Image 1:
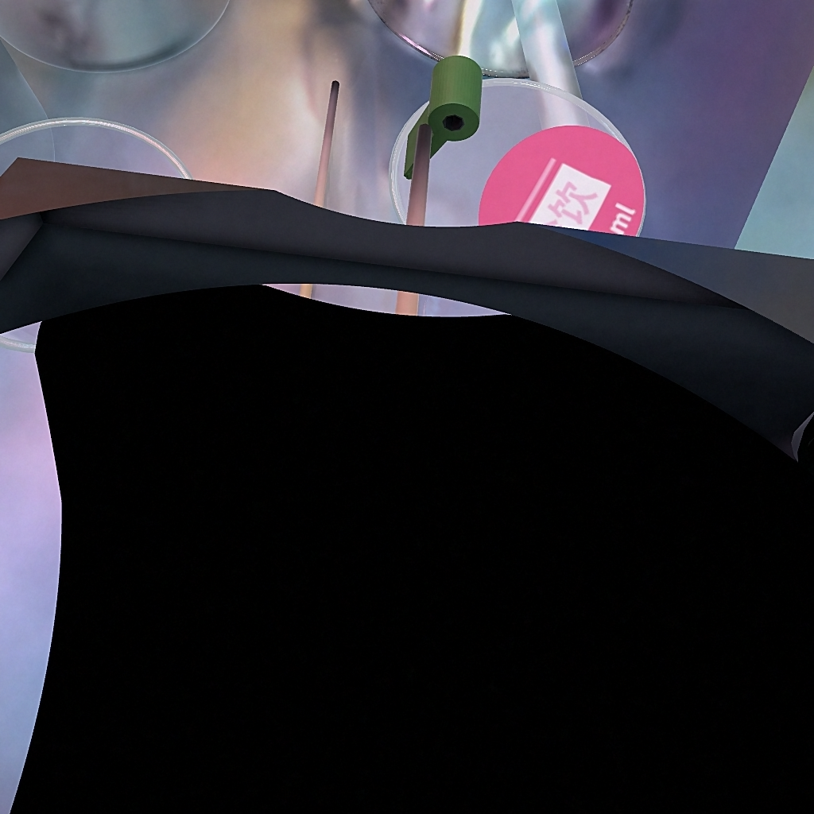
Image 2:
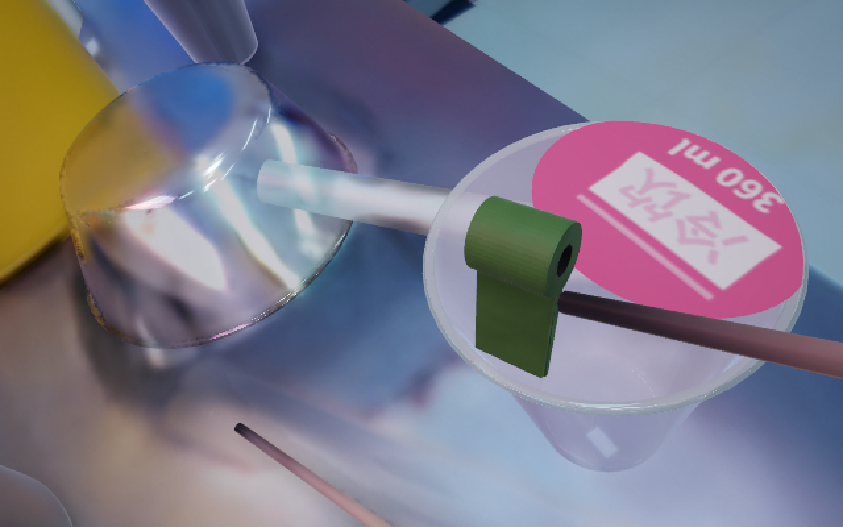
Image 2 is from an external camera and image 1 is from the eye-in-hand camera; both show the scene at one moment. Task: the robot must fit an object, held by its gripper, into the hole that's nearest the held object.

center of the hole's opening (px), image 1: (453, 123)
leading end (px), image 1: (424, 130)
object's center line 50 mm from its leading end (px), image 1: (415, 225)
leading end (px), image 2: (564, 302)
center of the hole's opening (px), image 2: (564, 260)
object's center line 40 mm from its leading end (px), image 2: (793, 350)
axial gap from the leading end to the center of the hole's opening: 4.3 mm
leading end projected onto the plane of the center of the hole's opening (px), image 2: (544, 294)
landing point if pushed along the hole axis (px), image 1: (425, 119)

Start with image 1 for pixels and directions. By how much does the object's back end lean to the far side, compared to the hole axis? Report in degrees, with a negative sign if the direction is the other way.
-19

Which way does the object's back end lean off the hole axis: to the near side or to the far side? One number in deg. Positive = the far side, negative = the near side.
-19

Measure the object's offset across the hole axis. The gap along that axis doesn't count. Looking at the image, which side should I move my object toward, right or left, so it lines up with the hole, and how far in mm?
Right, 9.2 mm

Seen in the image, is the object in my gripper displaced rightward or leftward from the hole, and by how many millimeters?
Leftward, 9.2 mm
